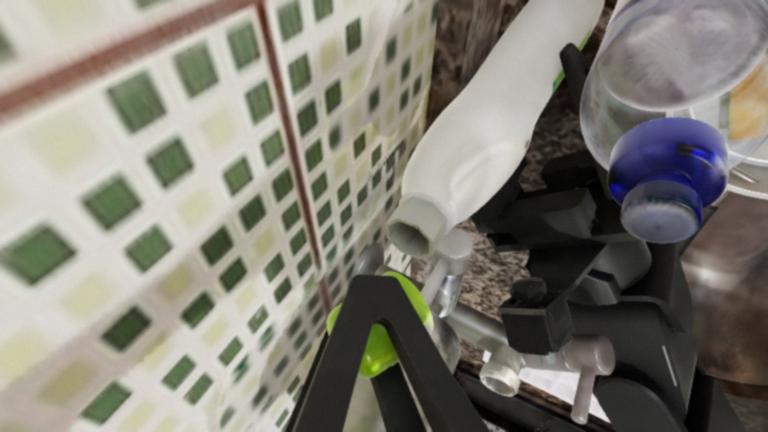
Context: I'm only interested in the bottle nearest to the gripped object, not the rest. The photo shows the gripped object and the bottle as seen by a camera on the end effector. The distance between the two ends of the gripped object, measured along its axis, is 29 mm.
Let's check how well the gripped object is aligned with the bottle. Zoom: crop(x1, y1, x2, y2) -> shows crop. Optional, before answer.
crop(330, 160, 560, 390)
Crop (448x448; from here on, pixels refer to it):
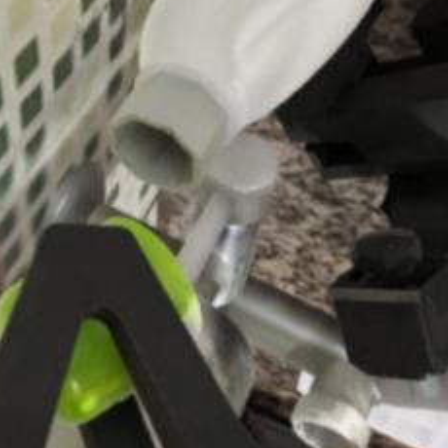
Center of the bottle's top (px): [152, 155]
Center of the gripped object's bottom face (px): [150, 279]
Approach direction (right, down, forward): [0.49, -0.66, 0.57]
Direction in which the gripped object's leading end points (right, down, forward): [0.76, -0.40, 0.51]
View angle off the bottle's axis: 56°
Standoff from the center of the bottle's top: 20 mm
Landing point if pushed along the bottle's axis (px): [196, 199]
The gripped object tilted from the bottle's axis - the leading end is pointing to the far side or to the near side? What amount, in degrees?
2° to the far side
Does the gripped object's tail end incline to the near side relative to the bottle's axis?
Yes
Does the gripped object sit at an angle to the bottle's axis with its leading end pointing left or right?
Right
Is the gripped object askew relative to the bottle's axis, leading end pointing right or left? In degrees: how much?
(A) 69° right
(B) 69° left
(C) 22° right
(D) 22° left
C
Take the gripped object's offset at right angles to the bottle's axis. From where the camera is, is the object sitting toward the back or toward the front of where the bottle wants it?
back
